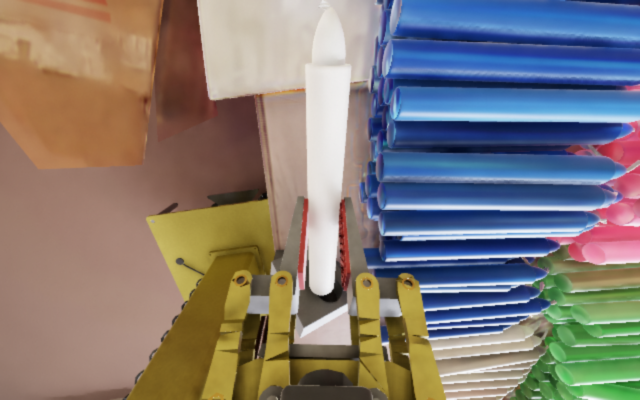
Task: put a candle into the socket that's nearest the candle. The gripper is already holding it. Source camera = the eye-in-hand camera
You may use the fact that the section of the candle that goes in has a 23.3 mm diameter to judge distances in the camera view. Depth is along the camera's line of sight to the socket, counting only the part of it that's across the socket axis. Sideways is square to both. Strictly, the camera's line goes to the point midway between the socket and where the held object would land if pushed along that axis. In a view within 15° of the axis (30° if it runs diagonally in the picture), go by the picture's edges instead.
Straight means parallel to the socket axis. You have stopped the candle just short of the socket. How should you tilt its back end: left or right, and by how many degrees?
Right, 11.8°
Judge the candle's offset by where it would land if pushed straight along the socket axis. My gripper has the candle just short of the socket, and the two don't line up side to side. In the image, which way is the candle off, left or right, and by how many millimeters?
Left, 8.0 mm
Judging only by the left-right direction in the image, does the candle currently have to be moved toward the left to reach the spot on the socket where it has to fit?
No
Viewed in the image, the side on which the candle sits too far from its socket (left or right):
Left
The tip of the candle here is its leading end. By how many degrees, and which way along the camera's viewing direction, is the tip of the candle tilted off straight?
3.1° toward the camera
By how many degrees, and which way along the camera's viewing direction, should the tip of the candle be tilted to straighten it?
3.1° away from the camera
